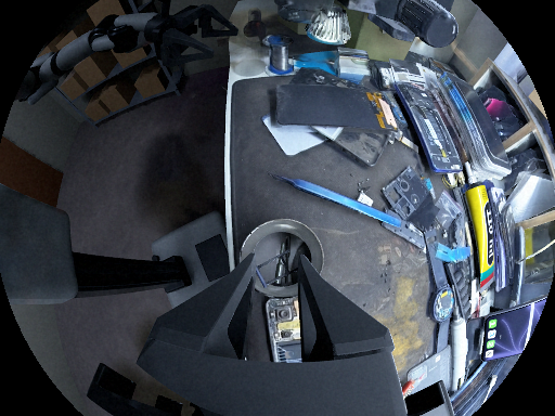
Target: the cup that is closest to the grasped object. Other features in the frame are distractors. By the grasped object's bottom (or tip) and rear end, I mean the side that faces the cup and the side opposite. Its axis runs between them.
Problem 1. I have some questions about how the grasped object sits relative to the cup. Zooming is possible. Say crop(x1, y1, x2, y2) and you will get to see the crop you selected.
crop(200, 190, 380, 370)
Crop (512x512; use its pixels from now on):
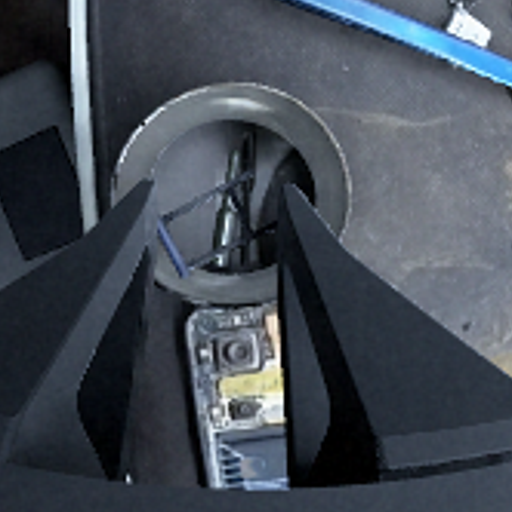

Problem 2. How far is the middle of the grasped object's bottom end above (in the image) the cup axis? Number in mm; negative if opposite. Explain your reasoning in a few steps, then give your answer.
Bottom at [217, 223], cup at [230, 196]
Gap along the axis ≈ 5.2 mm
Pushed straight in, it lands at [218, 222]
Its miss has a component of 26.1 px toward the bottom of the picture
Scale that way ≈ 4.17 px/mm
Offset = 26.1 / 4.17 = 6.3 mm
Answer: -6.3

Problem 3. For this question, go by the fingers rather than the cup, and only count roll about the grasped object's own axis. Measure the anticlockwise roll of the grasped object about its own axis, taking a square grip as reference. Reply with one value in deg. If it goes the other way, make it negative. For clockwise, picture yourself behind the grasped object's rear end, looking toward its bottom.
30

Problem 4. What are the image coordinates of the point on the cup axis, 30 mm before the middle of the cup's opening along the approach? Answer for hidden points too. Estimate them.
[231, 195]

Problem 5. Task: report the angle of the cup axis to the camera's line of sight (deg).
1

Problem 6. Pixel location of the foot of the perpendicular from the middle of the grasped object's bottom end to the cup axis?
[230, 196]
